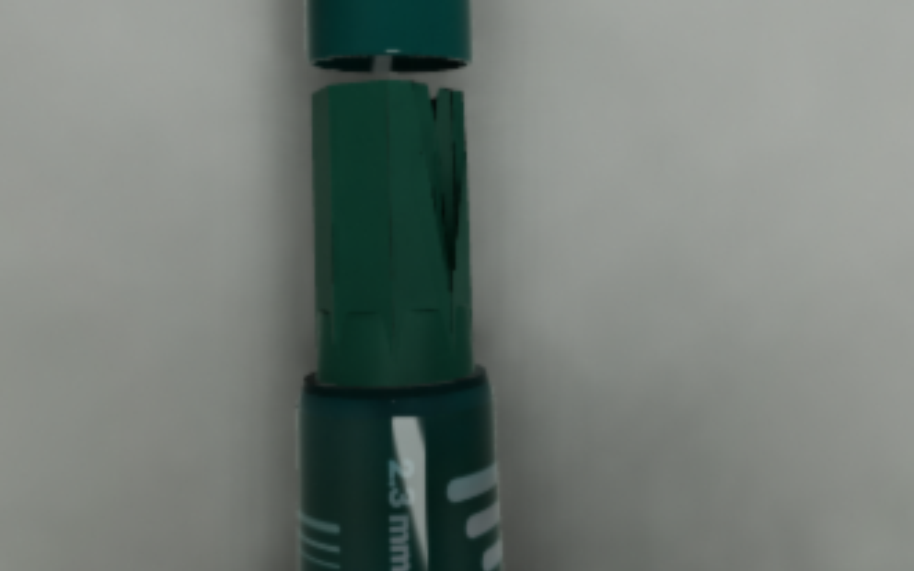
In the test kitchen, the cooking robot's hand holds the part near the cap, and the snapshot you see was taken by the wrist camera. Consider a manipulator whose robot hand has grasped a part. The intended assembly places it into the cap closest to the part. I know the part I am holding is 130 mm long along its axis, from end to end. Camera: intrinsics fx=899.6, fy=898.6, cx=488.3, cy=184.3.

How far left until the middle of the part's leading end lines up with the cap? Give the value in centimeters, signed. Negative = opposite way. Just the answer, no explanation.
-0.02
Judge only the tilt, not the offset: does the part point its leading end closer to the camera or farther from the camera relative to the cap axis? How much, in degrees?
Farther, 5 degrees
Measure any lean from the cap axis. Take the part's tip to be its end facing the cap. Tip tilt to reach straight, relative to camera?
5° toward the camera.
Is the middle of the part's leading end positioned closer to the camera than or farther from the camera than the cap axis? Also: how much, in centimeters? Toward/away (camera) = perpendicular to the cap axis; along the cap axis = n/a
Hard to tell from this view: somewhere between 1.30 cm closer and 0.00 cm. I'd look again from closer, or from another side.
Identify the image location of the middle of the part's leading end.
(388, 93)
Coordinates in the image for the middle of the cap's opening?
(389, 64)
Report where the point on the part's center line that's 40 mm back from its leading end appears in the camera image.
(399, 488)
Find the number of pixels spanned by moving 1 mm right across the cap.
9.3
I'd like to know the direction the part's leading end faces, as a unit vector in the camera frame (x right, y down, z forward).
[-0.03, -1.00, 0.06]
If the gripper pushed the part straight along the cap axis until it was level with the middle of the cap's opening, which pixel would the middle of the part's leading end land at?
(387, 59)
